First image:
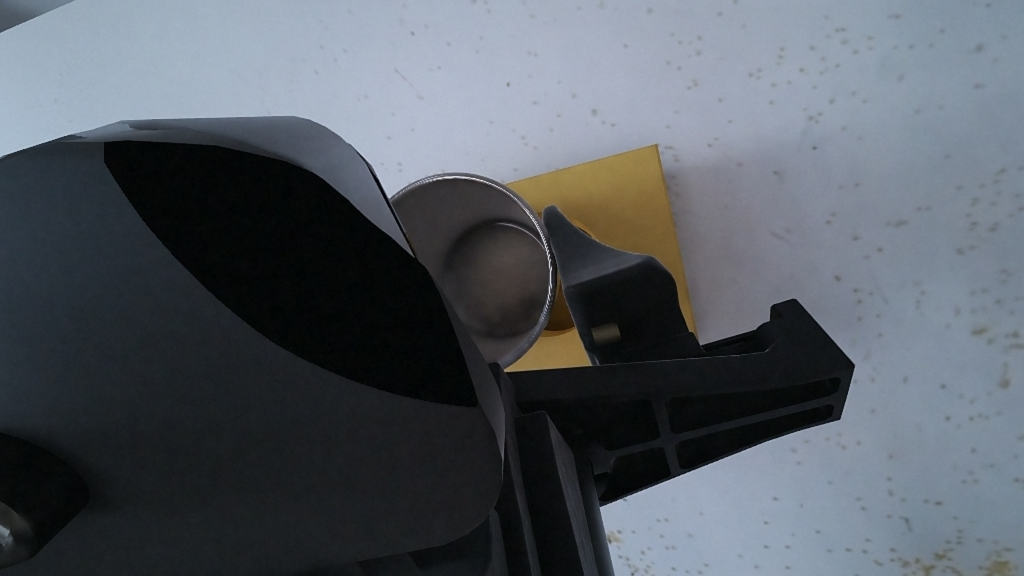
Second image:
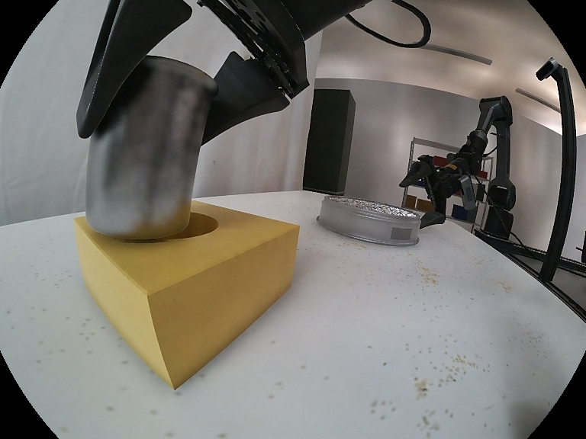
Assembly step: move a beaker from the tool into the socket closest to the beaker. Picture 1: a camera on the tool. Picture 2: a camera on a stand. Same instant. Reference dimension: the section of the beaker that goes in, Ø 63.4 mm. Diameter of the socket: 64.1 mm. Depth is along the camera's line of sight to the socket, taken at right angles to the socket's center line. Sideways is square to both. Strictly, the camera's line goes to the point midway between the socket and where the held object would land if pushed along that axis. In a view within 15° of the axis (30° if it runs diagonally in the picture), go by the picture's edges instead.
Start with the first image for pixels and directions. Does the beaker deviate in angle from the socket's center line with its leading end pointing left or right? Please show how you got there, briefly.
Leading end at (500, 278)
50 mm back along its center line: (474, 278)
If it were straight, that would be at (466, 275)
The difference has a component of 7.9 px right
At about 2.35 px/mm, that's 7.9 / 2.35 = 3.4 mm
Its rear end leans asin(3.4 / 50) = 4° that way, so its leading end points left
Answer: Left
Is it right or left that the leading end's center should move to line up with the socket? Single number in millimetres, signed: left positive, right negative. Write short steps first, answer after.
Leading end at (500, 278), socket at (543, 274)
Gap along the axis ≈ 2.6 mm
Pushed straight in, it lands at (501, 278)
Its miss has a component of 41.9 px left
Scale that way ≈ 1.88 px/mm
Offset = 41.9 / 1.88 = 22.3 mm
Answer: -22.3
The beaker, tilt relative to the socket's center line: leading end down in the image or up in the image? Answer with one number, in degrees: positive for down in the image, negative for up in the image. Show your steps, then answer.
Leading end at (500, 278)
50 mm back along its center line: (474, 278)
If it were straight, that would be at (466, 275)
The difference has a component of 2.7 px down in the image
At about 2.49 px/mm, that's 2.7 / 2.49 = 1.1 mm
Its rear end leans asin(1.1 / 50) = 1° that way, so its leading end points up in the image
Answer: -1
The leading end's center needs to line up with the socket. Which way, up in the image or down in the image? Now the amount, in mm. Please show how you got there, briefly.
Leading end at (500, 278), socket at (543, 274)
Gap along the axis ≈ 2.6 mm
Pushed straight in, it lands at (501, 278)
Its miss has a component of 3.8 px down in the image
Scale that way ≈ 1.92 px/mm
Offset = 3.8 / 1.92 = 2.0 mm
Answer: Up, 2.0 mm
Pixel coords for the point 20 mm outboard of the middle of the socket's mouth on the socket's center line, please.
(536, 273)
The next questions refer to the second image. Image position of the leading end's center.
(137, 222)
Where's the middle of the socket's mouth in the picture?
(169, 221)
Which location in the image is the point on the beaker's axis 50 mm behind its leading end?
(147, 133)
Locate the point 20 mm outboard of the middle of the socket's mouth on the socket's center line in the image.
(170, 190)
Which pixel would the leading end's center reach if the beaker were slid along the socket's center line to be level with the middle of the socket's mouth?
(137, 227)
